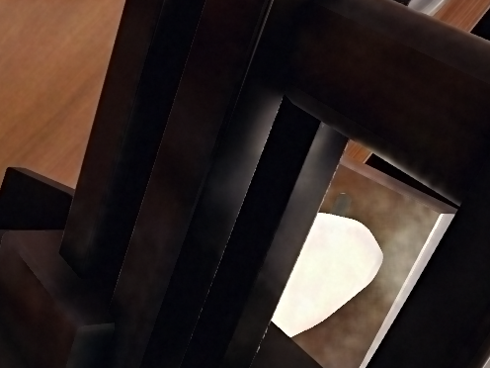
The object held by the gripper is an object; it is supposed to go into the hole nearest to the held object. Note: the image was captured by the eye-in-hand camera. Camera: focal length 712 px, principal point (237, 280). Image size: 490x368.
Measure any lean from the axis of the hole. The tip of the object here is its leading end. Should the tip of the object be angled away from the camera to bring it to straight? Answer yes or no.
yes

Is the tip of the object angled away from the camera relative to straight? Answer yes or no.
no

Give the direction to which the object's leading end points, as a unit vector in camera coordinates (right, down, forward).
[0.66, -0.11, 0.75]

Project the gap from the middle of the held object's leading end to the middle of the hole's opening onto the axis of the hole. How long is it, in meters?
0.0011 m

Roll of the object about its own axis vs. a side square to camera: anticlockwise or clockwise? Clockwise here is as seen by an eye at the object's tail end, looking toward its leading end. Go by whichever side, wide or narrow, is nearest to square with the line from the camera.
Clockwise

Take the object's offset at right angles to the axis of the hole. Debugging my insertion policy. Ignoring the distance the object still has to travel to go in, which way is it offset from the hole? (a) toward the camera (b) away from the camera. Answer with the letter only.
a

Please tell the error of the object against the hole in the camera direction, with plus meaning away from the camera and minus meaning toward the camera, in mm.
-12.7 mm

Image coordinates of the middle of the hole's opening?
(327, 235)

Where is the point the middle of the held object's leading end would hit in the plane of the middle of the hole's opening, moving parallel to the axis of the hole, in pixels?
(382, 258)

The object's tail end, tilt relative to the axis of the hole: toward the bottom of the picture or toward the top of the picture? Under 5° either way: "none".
none

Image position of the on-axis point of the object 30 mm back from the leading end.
(301, 271)

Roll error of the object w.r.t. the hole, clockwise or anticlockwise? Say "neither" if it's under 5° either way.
Anticlockwise

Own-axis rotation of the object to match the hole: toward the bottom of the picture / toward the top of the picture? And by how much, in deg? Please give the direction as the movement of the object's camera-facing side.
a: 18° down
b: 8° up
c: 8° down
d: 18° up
a

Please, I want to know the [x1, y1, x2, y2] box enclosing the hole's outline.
[304, 193, 350, 277]
